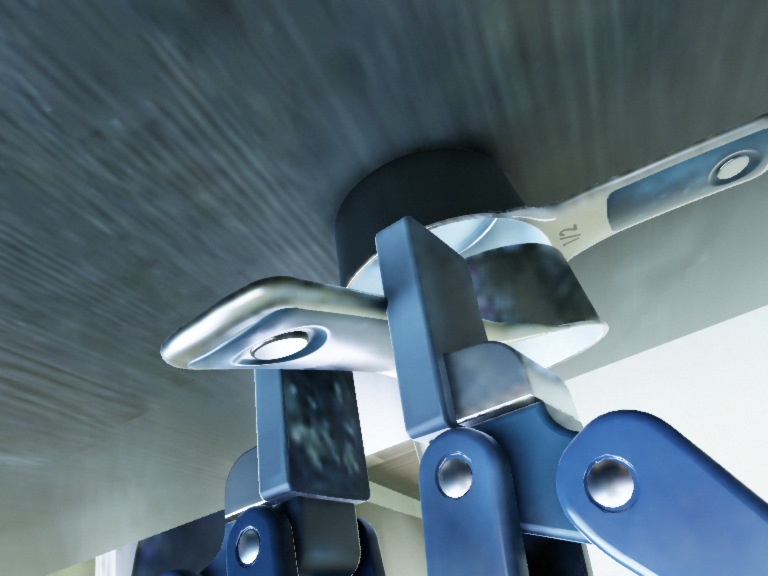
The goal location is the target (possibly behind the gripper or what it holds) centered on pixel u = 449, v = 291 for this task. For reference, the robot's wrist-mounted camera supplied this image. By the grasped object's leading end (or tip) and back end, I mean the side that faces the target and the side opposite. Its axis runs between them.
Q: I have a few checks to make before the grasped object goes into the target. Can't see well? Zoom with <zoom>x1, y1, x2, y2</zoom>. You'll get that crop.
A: <zoom>290, 0, 760, 470</zoom>
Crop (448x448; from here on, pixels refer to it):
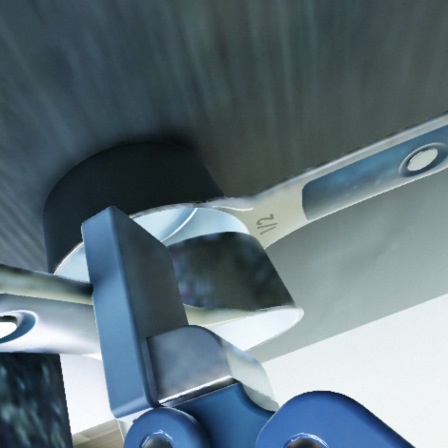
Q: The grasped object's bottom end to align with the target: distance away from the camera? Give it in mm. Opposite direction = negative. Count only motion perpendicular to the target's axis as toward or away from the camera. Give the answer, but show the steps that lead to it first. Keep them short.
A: Leading end at [174, 273], target at [151, 277]
Gap along the axis ≈ 10.0 mm
Pushed straight in, it lands at [164, 248]
Its miss has a component of 21.9 px toward the camera
Scale that way ≈ 1.56 px/mm
Offset = 21.9 / 1.56 = 14.0 mm
So: 14.0
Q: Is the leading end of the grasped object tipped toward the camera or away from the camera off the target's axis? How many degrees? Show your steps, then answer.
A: If it were straight, the grasped object would be seen about 60° from end-on
It's seen about 72° from end-on
Its back end leans 72 - 60 = 12° away from the camera, so its leading end points toward the camera
So: 12 degrees toward
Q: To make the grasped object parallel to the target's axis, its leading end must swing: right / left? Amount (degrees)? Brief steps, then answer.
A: Leading end at [174, 273]
10 mm back along its center line: [186, 302]
If it were straight, that would be at [185, 300]
The difference has a component of 0.2 px right
At about 3.34 px/mm, that's 0.2 / 3.34 = 0.1 mm
Its back end leans asin(0.1 / 10) = 1° that way, so its leading end points left
So: 1 degree right
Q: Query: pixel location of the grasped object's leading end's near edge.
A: [165, 243]
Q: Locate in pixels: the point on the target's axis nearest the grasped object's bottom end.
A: [160, 301]
